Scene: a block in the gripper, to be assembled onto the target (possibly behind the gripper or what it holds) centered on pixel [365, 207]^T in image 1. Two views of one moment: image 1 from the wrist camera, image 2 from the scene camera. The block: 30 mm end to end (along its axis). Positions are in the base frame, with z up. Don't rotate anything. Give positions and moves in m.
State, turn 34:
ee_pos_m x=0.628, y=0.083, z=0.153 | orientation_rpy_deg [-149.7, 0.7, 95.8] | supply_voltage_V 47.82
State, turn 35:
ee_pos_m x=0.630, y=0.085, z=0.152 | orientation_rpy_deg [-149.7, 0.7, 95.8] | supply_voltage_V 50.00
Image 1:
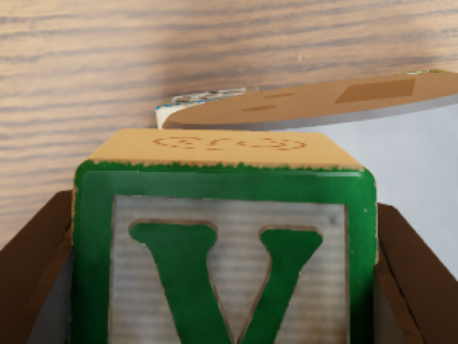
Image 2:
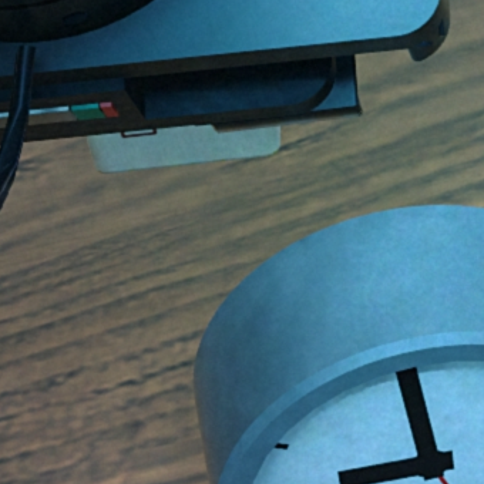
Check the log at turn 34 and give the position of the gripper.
x=0.628, y=0.083, z=0.153
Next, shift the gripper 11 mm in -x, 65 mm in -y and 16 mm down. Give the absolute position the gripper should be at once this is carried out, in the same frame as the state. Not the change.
x=0.619, y=0.020, z=0.136
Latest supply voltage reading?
50.00 V
